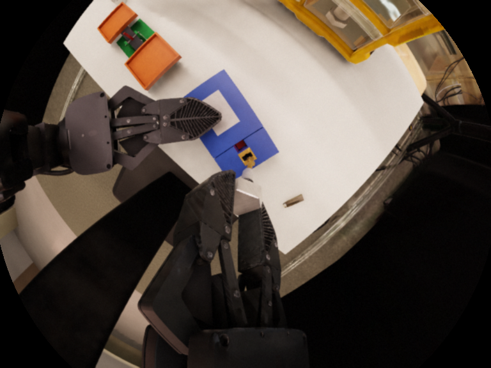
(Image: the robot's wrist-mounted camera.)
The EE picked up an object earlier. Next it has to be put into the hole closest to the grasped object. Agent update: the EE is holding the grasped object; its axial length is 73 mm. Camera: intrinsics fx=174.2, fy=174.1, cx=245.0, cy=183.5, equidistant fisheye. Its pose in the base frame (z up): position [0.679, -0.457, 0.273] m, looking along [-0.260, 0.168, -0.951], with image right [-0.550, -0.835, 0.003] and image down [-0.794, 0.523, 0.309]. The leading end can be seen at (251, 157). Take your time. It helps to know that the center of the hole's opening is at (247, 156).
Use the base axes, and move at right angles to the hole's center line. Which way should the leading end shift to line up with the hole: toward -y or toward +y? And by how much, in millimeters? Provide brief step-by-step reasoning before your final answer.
Move to the right ≈ -5.3 mm, along [-0.55, -0.84, 0.00]
Move toward the bottom of the picture ≈ 1.5 mm, along [-0.84, 0.55, 0.00]
y: -5.3 × -0.84 + 1.5 × 0.55 = 5.3 mm
=> 5.3 mm +y

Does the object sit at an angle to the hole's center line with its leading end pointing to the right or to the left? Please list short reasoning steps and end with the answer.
Leading end at (251, 157)
50 mm back along its center line: (244, 187)
If it were straight, that would be at (254, 166)
The difference has a component of 9.1 px to the left
At about 1.05 px/mm, that's 9.1 / 1.05 = 8.7 mm
Its back end leans asin(8.7 / 50) = 10° that way, so its leading end points to the right
=> right

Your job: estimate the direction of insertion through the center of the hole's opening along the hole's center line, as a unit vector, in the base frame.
[0.00, 0.00, -1.00]

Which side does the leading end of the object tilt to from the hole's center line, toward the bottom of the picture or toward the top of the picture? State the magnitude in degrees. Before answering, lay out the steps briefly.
Leading end at (251, 157)
50 mm back along its center line: (244, 187)
If it were straight, that would be at (254, 166)
The difference has a component of 22.8 px toward the bottom of the picture
At about 1.01 px/mm, that's 22.8 / 1.01 = 22.6 mm
Its back end leans asin(22.6 / 50) = 27° that way, so its leading end points toward the top of the picture
=> 27° up

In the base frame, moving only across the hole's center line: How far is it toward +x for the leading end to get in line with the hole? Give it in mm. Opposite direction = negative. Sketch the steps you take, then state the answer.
Move to the right ≈ -5.3 mm, along [-0.55, -0.84, 0.00]
Move toward the bottom of the picture ≈ 1.5 mm, along [-0.84, 0.55, 0.00]
x: -5.3 × -0.55 + 1.5 × -0.84 = 1.7 mm
=> 1.7

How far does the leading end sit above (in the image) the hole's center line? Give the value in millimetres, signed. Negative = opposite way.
1.5

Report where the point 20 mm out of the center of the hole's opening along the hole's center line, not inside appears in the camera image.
(247, 159)

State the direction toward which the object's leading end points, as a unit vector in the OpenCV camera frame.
[0.17, -0.70, 0.69]

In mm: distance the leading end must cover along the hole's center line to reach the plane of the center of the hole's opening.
Hard to tell when looking along the axis: about 0 to 20 mm. A side view would help.

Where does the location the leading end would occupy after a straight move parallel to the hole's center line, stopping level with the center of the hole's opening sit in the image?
(251, 155)
